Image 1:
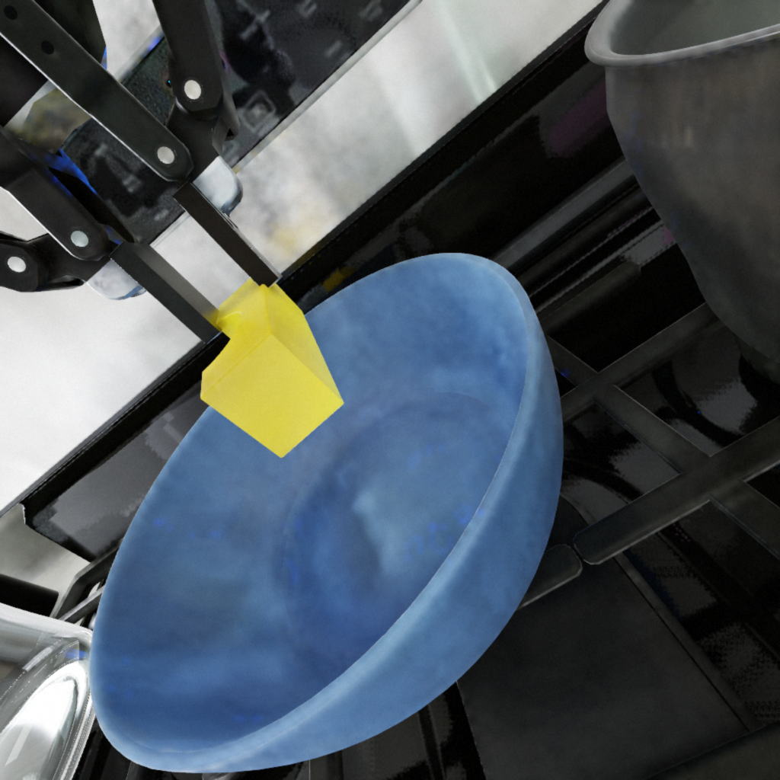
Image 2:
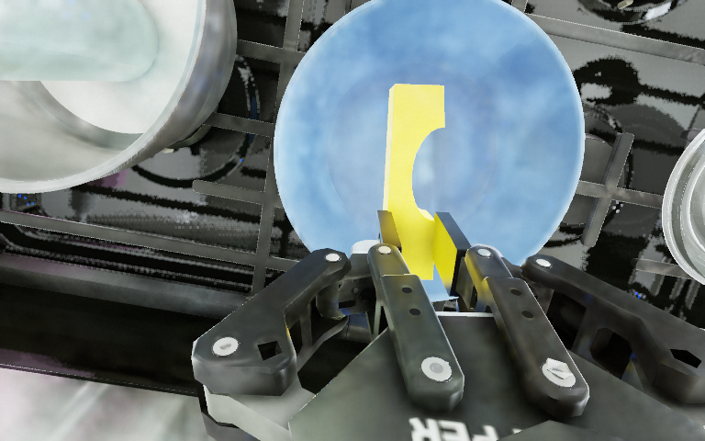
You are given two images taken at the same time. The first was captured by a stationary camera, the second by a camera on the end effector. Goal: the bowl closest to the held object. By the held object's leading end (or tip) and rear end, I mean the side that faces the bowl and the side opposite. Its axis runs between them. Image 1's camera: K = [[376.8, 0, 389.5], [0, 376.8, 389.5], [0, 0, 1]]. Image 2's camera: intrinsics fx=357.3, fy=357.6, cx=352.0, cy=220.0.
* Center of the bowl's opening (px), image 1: (287, 420)
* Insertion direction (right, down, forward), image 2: [0.00, -0.24, 0.97]
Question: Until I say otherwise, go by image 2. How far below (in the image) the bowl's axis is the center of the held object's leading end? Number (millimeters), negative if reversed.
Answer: 10.4
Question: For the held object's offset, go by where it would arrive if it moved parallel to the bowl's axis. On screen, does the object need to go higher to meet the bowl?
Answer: Yes
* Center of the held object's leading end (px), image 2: (406, 180)
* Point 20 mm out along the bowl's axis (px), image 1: (242, 382)
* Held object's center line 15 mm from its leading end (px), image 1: (260, 337)
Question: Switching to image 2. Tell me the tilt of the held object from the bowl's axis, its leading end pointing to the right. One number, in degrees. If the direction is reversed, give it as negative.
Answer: 0
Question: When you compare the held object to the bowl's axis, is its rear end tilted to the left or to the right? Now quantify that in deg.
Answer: 0 deg
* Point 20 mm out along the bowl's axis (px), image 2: (436, 162)
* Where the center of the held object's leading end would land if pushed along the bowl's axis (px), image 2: (404, 178)
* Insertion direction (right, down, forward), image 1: [0.57, 0.63, 0.53]
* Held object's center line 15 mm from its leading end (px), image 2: (411, 185)
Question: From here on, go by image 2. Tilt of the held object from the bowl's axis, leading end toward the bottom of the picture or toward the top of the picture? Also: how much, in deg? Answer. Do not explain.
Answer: 0 deg
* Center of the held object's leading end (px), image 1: (292, 367)
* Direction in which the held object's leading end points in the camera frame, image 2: [0.00, -0.24, 0.97]
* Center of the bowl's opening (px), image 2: (428, 159)
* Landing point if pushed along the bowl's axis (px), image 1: (310, 383)
